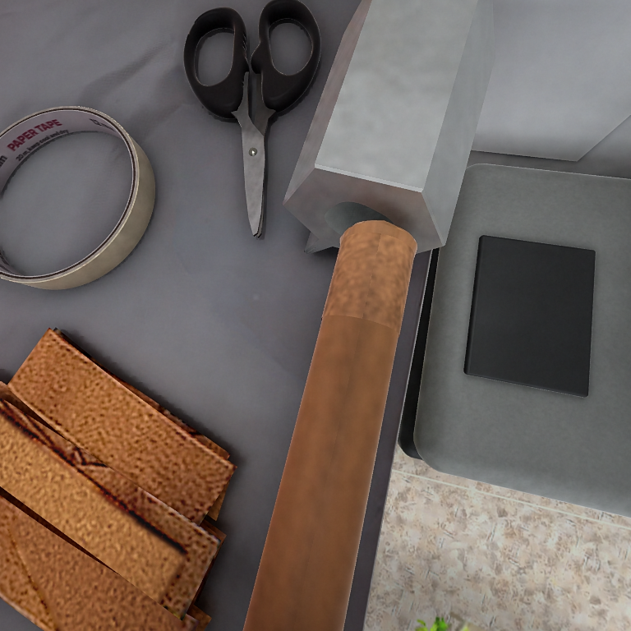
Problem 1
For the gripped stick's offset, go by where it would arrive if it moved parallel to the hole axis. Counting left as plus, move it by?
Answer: 6 mm
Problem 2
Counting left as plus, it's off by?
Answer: -6 mm
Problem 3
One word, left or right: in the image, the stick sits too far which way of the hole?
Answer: right
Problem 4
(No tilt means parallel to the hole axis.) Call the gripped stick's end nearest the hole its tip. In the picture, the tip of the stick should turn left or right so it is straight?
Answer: right
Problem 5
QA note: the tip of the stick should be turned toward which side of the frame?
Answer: Right
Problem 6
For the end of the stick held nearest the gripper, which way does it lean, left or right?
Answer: right
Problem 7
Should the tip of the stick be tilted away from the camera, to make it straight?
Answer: No
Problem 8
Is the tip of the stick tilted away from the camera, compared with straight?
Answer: Yes
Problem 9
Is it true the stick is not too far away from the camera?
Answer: Yes
